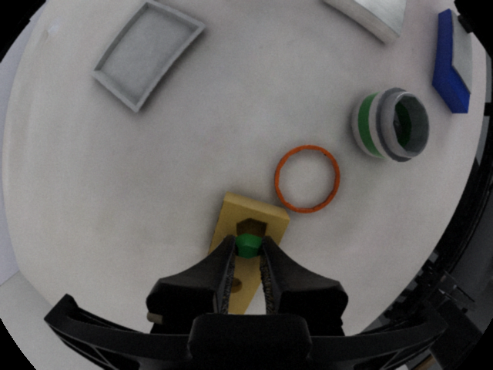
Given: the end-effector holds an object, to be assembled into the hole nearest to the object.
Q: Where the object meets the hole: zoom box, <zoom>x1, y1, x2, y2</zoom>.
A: <zoom>190, 190, 290, 290</zoom>
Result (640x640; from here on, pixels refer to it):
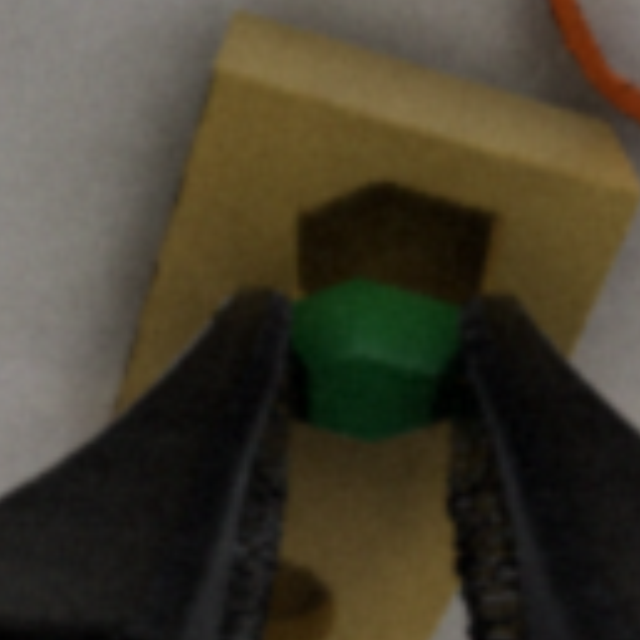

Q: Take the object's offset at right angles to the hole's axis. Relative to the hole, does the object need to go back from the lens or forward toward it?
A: Forward toward the lens, 5.6 mm.

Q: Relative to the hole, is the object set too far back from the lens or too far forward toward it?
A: Too far back from the lens, 5.6 mm.

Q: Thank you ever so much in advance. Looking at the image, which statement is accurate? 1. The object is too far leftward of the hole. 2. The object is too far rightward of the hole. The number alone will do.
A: 1

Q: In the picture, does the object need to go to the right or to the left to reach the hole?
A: It needs to go to the right.
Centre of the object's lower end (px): (370, 334)
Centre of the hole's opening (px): (392, 271)
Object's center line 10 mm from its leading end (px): (369, 384)
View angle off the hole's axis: 28°
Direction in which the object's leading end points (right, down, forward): [0.01, -0.22, 0.97]
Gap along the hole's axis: 3.7 mm
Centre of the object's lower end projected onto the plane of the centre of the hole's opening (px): (370, 317)
